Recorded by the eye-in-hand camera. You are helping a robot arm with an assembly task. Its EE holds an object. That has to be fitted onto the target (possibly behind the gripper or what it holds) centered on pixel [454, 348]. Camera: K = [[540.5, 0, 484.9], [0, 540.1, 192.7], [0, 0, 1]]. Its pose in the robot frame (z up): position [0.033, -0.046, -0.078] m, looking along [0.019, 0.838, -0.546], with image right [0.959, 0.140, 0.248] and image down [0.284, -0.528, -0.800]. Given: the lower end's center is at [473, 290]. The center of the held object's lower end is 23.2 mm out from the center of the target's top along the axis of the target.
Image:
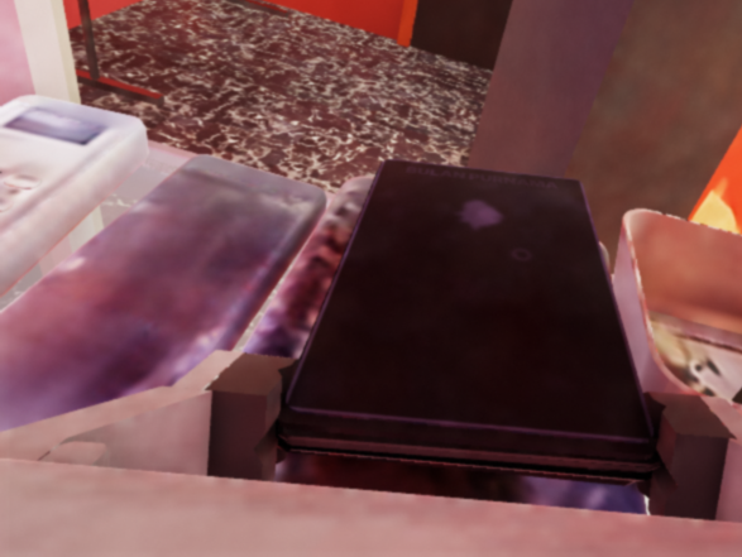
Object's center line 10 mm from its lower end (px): [477, 258]
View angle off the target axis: 41°
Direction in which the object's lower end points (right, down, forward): [-0.11, 0.86, 0.49]
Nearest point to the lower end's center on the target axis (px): [474, 289]
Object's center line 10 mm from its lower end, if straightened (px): [482, 261]
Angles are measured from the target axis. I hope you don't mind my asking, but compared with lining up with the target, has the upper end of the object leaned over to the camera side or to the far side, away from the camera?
Far side
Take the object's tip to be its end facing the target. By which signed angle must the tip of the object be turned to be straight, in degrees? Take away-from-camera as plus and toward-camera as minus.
+3°
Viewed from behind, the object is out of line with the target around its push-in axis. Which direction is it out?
Counterclockwise
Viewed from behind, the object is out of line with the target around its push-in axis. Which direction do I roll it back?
Clockwise
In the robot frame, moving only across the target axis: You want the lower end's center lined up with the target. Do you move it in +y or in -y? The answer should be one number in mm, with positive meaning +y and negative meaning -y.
1
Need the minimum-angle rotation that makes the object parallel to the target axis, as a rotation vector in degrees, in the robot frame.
[3, 8, 0]
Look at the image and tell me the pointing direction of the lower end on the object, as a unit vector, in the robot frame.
[0.15, -0.06, -0.99]
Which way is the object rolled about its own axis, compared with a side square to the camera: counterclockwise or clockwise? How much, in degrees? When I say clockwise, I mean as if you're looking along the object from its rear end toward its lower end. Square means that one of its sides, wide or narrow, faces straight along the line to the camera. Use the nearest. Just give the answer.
Counterclockwise, 3°
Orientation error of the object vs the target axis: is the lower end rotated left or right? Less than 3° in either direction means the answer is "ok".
Right
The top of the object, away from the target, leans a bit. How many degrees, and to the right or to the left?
9° to the left
